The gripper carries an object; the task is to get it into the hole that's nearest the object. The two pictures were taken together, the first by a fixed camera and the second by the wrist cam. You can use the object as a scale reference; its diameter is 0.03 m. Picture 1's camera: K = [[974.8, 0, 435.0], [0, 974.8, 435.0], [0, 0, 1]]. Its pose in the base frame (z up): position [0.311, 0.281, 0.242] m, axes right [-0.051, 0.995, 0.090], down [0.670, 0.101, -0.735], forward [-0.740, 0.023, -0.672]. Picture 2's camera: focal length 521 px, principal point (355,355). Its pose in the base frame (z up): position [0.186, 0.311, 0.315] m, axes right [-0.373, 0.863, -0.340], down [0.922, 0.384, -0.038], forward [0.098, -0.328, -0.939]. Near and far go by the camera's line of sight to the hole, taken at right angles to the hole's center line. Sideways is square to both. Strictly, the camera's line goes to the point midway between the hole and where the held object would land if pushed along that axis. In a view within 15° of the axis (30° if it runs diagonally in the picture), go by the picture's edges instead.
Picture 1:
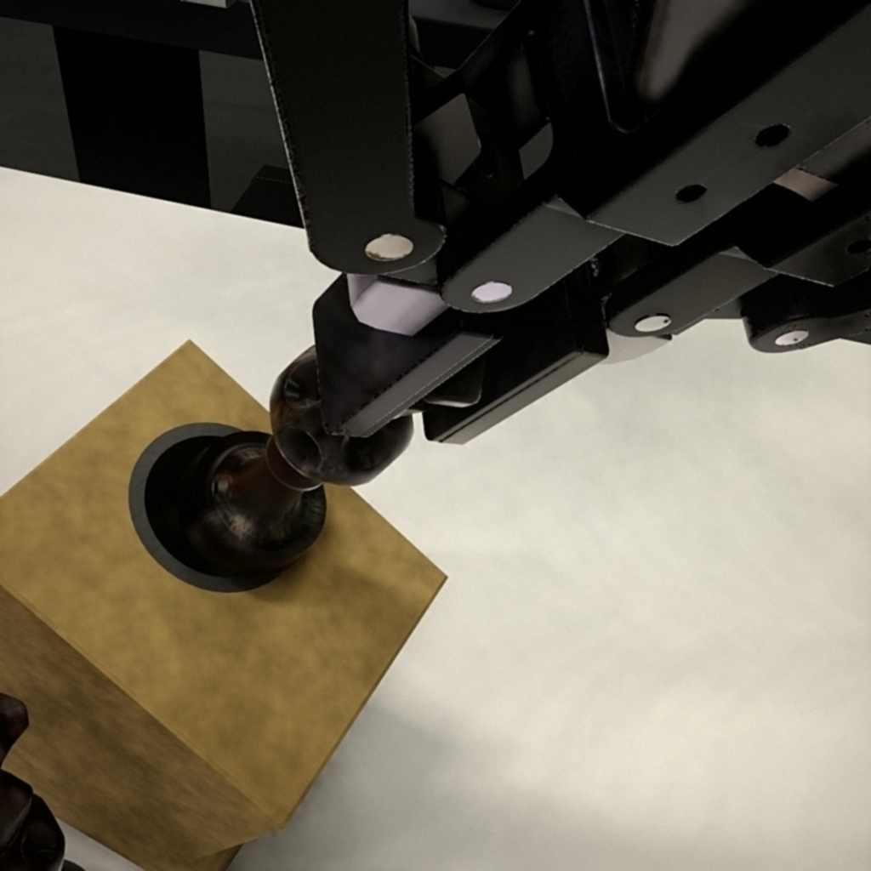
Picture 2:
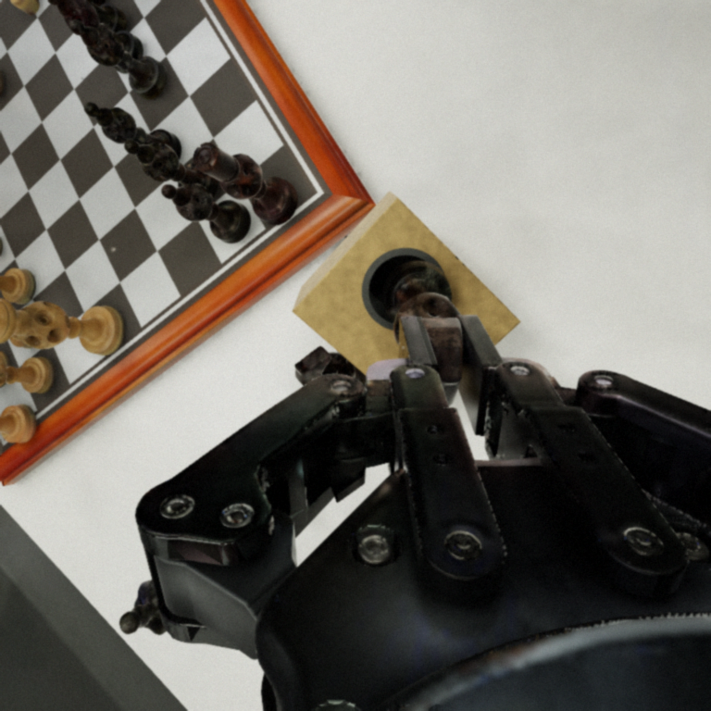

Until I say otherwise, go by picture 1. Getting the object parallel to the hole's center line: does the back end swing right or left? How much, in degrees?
0°
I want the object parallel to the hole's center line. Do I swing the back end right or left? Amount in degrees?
0°
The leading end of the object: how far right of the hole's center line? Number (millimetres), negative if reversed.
4.6
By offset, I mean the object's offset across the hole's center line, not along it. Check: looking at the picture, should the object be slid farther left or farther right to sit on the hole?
Farther left
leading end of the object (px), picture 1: (245,510)
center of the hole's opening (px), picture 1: (220,504)
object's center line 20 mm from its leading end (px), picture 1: (285,471)
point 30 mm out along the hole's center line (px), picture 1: (278,441)
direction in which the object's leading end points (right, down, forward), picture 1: [-0.52, 0.43, 0.73]
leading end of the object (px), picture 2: (415,294)
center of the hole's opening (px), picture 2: (404,290)
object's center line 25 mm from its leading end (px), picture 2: (423,309)
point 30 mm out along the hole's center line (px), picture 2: (412,309)
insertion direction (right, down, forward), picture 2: [-0.01, -0.35, 0.94]
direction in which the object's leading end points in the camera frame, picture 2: [-0.02, -0.35, 0.94]
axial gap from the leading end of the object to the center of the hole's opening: 0.6 mm
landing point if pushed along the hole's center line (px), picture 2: (415,293)
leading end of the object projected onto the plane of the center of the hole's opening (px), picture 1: (244,511)
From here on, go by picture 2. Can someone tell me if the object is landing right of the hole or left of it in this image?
It's landing right of it.
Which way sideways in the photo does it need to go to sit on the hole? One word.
left
